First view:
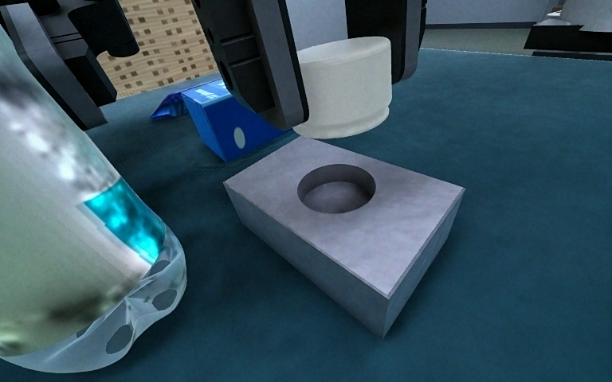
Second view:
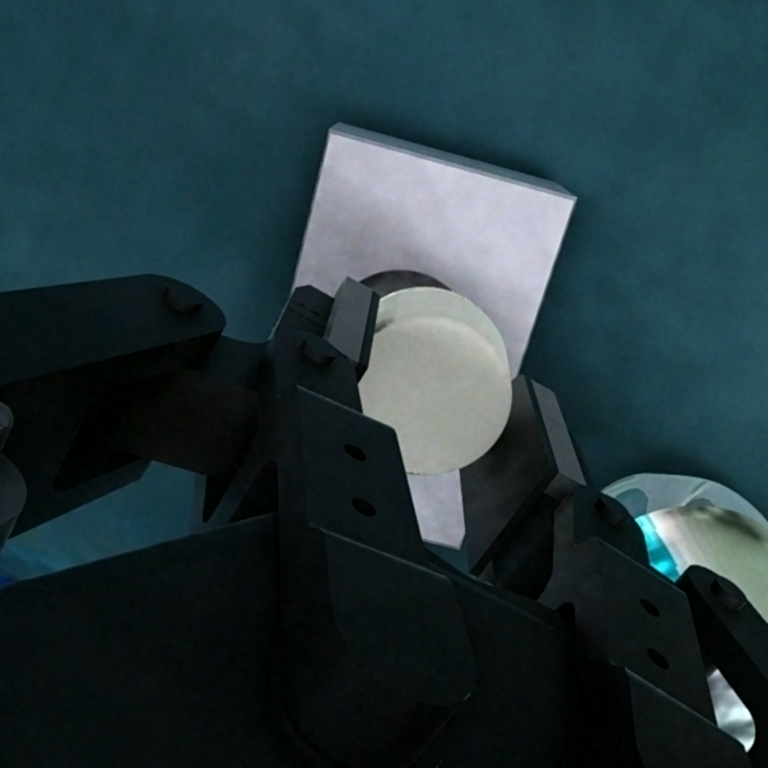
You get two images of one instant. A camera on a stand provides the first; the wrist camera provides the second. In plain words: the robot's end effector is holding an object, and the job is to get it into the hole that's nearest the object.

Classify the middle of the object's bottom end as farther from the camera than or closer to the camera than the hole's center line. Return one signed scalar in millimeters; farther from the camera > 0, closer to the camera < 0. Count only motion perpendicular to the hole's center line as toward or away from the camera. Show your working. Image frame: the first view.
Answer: The first view: leading end at [338, 117], hole at [335, 185]
The second view: leading end at [423, 361], hole at [399, 341]
Let g be the gap along the axis, d the offset away from the first view's camera, and s the offset to the right in the first view
s ≈ 3.0 mm
In the first view it looks 21.5 mm out along the axis: 0.78 g + 0.63 d - 0.01 s = 21.5
In the second view it looks 4.6 mm across the axis (right is positive): -0.9 d - 0.44 s = 4.6
Solving: g = 32.9 mm, d = -6.6 mm
=> -6.6
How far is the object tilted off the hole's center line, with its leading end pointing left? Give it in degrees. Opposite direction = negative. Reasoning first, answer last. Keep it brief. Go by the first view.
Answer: Leading end at [338, 117]
10 mm back along its center line: [335, 83]
If it were straight, that would be at [336, 83]
The difference has a component of 1.6 px left
At about 3.51 px/mm, that's 1.6 / 3.51 = 0.5 mm
Its tail end leans asin(0.5 / 10) = 3° that way, so its leading end points right
=> -3
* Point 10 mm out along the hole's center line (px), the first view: [333, 166]
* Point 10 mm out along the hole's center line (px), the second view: [399, 354]
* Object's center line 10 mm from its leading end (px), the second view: [424, 381]
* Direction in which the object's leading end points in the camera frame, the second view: [0.03, -0.38, 0.93]
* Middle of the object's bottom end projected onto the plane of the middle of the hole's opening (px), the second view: [420, 317]
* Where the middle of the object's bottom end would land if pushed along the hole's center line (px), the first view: [343, 195]
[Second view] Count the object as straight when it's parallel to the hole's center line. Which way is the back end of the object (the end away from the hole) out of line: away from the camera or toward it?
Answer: Away from the camera
